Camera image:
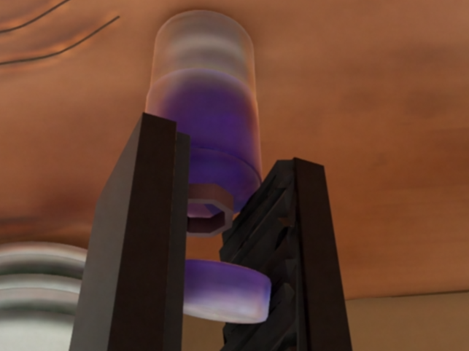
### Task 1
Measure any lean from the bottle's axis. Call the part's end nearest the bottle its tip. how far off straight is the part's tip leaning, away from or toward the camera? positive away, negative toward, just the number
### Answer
-19.4°
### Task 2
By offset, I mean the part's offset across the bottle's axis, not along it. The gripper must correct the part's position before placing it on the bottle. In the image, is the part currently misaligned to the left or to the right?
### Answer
To the right
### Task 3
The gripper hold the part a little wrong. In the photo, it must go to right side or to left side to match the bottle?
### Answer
Left side
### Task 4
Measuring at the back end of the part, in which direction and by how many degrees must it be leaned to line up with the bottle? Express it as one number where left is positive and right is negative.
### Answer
-8.1°
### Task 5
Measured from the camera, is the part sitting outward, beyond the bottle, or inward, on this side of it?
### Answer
Inward
